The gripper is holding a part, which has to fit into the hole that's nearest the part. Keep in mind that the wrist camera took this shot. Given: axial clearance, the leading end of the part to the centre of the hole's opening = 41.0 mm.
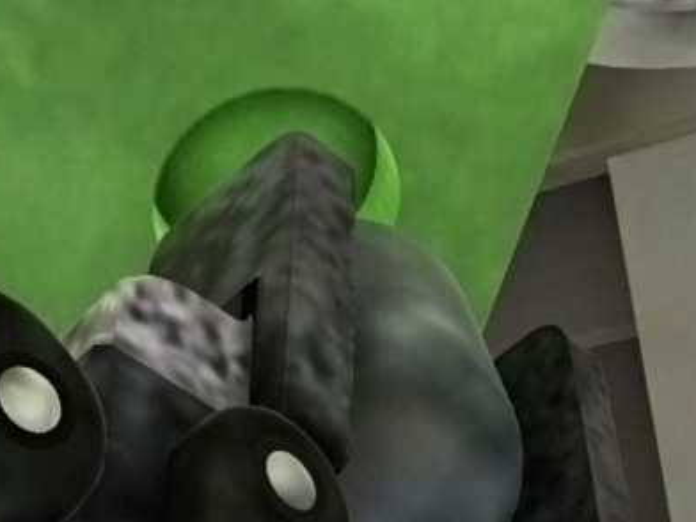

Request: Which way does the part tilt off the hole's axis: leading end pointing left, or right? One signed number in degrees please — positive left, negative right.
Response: -4
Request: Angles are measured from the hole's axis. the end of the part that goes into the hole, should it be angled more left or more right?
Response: left
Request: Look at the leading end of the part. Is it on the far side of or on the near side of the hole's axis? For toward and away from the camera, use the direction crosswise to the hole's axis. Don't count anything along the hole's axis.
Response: near side
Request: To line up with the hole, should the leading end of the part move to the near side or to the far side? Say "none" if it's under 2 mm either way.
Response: far side
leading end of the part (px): (323, 352)
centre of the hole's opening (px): (278, 203)
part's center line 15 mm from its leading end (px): (343, 444)
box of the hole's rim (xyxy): [153, 86, 398, 313]
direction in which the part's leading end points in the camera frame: [-0.13, -0.34, 0.93]
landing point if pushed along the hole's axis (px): (267, 185)
